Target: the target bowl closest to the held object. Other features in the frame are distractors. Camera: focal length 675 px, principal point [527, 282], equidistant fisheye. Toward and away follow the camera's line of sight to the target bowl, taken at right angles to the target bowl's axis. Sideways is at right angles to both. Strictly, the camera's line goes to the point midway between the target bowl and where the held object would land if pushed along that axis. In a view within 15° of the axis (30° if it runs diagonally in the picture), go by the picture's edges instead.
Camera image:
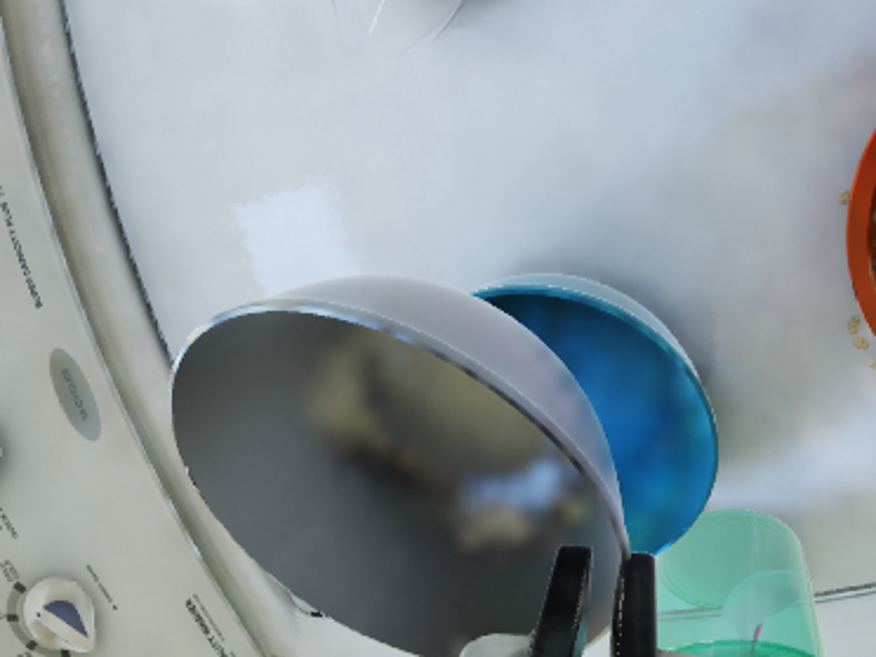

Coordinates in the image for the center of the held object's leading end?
[449, 400]
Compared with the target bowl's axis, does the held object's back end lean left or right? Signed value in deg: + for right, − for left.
0
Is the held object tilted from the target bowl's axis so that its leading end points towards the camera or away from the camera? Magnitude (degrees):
towards, 9 degrees
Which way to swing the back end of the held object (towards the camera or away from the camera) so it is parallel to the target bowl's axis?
towards
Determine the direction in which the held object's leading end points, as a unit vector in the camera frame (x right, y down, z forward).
[0.28, -0.45, 0.85]
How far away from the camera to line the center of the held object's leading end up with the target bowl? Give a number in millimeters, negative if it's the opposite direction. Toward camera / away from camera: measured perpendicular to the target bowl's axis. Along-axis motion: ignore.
13.5
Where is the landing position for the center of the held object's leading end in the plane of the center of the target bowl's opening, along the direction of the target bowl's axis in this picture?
[467, 373]
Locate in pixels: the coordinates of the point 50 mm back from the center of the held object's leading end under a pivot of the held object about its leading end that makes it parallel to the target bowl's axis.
[379, 504]
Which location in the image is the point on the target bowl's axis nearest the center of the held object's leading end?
[530, 482]
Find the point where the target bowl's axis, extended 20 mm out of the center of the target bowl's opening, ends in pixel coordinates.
[528, 487]
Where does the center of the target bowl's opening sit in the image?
[542, 450]
